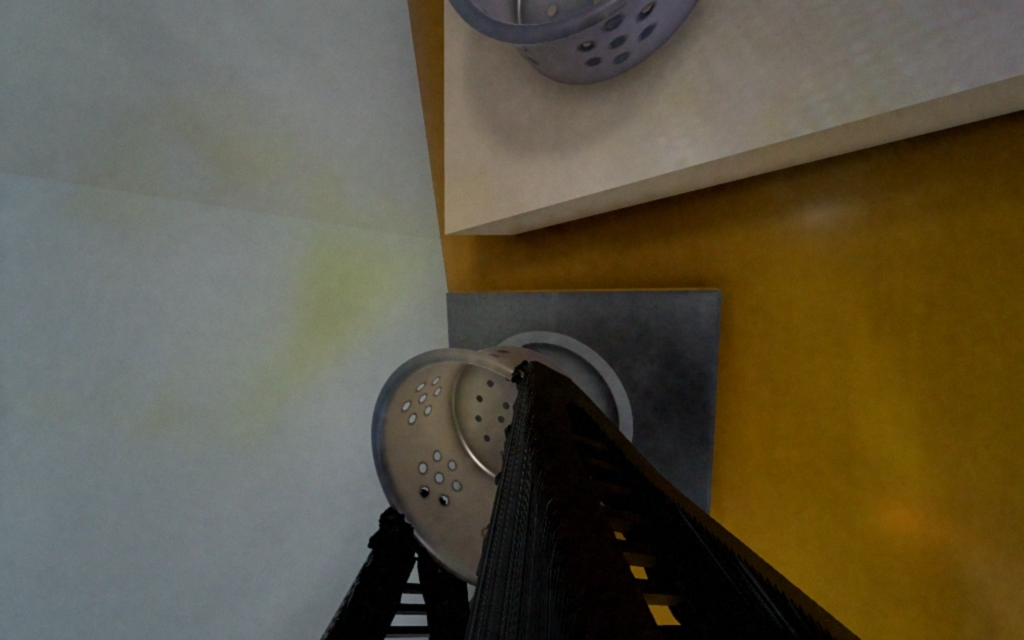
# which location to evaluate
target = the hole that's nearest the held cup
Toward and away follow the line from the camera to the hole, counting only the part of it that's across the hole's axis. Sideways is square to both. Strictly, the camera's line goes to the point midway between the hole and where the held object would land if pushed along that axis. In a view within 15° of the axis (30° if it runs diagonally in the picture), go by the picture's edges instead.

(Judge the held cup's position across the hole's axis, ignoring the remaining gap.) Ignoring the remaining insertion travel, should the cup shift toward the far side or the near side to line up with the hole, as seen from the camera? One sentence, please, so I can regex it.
It should shift toward the far side.
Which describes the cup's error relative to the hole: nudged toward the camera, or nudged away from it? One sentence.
It's nudged toward the camera.
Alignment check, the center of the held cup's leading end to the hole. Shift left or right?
Right
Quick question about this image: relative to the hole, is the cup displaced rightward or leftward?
It's displaced leftward.
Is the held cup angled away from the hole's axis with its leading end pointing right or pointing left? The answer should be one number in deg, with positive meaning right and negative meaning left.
-3.4
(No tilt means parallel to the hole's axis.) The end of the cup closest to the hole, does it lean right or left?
It leans left.
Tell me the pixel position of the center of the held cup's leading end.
(516, 419)
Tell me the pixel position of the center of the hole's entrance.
(544, 413)
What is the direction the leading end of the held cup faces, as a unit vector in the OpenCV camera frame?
[0.41, -0.17, 0.90]
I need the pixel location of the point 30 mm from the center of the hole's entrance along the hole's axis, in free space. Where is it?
(516, 443)
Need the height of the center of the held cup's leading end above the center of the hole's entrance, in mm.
28.5
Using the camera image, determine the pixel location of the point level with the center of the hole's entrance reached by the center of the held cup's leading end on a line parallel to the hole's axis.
(543, 394)
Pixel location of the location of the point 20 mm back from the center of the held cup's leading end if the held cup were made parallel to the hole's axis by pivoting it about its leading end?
(490, 443)
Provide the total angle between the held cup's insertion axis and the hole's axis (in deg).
3.4
